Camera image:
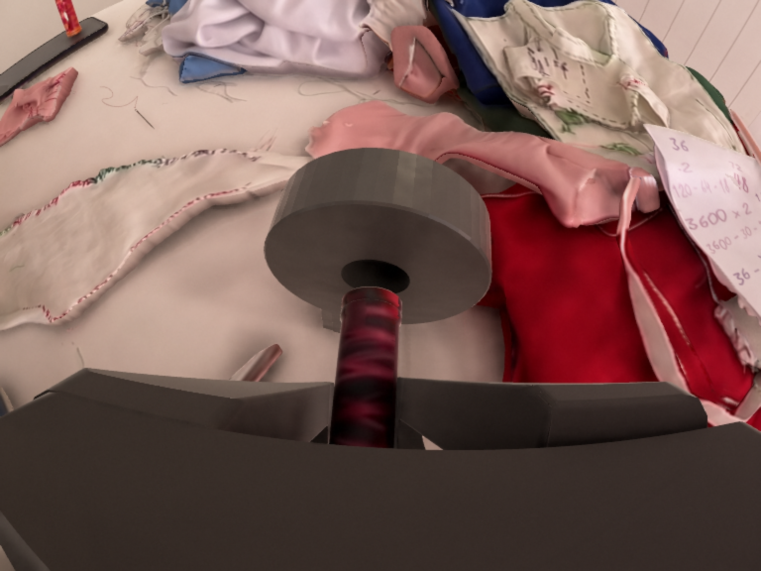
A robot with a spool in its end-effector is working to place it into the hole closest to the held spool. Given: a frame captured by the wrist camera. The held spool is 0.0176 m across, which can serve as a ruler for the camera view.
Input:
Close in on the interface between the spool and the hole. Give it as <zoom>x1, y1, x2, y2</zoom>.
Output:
<zoom>280, 220, 530, 470</zoom>
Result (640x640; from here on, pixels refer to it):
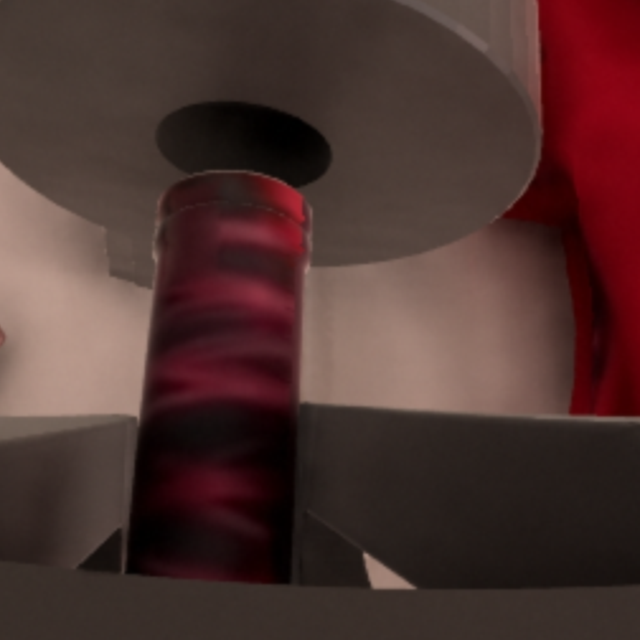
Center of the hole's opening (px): (243, 149)
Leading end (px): (235, 204)
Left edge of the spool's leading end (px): (158, 197)
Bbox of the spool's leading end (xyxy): [158, 165, 311, 239]
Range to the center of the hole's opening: 11.7 cm
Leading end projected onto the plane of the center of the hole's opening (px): (242, 156)

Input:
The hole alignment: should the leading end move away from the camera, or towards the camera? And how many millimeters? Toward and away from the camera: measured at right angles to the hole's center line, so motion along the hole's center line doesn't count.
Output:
2 mm towards

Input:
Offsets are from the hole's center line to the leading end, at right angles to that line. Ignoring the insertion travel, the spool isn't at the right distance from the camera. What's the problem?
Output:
It's too far from the camera.

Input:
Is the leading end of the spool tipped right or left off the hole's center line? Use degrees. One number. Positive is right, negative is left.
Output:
-4

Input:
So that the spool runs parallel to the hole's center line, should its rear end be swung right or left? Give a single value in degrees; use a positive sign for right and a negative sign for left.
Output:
-4
